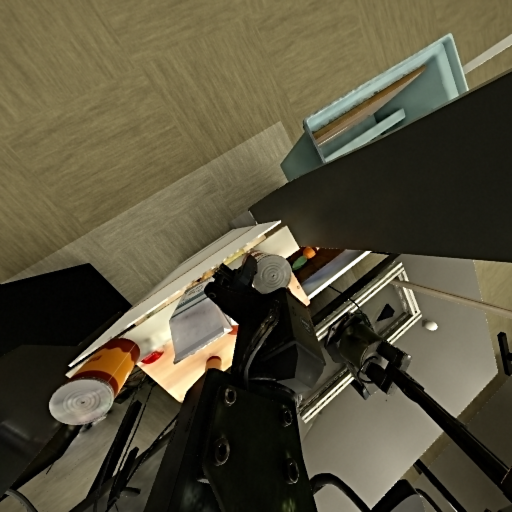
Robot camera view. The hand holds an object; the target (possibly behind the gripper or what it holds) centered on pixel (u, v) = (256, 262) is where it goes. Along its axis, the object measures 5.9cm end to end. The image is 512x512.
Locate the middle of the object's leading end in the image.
(256, 265)
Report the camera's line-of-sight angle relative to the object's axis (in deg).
19
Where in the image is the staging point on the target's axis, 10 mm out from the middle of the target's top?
(258, 264)
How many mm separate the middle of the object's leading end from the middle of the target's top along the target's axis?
Hard to tell from this far: about 0 to 20 mm. A closer look would settle it.
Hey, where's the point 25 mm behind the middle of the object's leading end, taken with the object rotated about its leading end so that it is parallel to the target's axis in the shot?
(261, 269)
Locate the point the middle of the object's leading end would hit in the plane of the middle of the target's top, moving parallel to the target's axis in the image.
(256, 265)
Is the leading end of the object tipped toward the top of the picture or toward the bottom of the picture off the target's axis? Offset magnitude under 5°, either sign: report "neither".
neither
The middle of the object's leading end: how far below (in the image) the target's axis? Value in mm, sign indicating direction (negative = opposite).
3.3
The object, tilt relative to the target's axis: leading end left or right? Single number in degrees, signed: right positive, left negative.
-1
